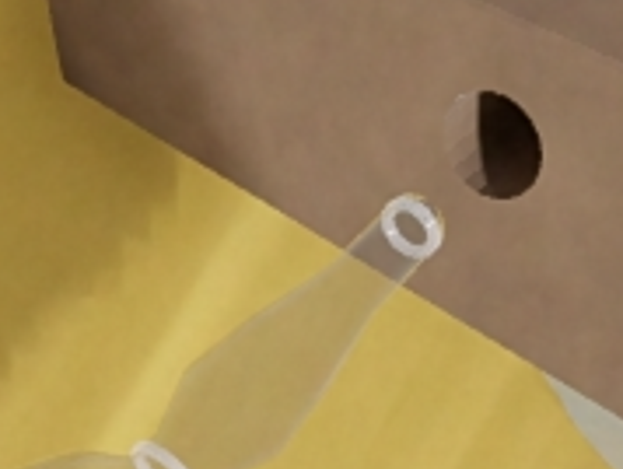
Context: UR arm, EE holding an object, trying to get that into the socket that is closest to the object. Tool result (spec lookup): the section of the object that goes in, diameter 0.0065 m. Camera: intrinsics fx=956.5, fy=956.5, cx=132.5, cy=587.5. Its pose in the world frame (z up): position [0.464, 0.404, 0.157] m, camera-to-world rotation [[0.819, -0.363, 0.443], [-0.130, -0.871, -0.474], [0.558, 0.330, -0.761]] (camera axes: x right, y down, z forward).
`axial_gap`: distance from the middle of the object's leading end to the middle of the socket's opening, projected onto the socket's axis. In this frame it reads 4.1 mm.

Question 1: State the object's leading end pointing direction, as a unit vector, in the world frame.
[0.91, 0.42, -0.03]

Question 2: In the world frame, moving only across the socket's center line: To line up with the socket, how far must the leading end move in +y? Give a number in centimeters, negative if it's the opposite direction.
+0.23

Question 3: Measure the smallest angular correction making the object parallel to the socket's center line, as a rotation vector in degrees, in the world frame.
[1, -2, -4]

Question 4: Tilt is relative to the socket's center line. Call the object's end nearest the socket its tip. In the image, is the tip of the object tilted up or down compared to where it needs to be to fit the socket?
up

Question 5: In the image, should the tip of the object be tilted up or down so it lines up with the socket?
down

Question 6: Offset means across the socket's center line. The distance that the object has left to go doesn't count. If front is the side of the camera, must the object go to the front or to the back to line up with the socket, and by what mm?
To the front, 3.9 mm.

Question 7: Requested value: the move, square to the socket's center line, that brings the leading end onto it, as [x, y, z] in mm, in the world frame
[-0.9, 2.3, 3.0]

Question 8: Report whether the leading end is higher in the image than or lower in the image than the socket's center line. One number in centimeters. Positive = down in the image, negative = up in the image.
+0.05

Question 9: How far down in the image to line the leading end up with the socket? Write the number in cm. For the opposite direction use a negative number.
-0.05
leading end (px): (433, 205)
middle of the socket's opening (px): (491, 146)
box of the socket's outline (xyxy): [443, 89, 542, 199]
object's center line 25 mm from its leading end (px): (230, 414)
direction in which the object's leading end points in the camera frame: [0.67, -0.71, 0.22]
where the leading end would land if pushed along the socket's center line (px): (465, 176)
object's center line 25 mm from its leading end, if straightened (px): (215, 395)
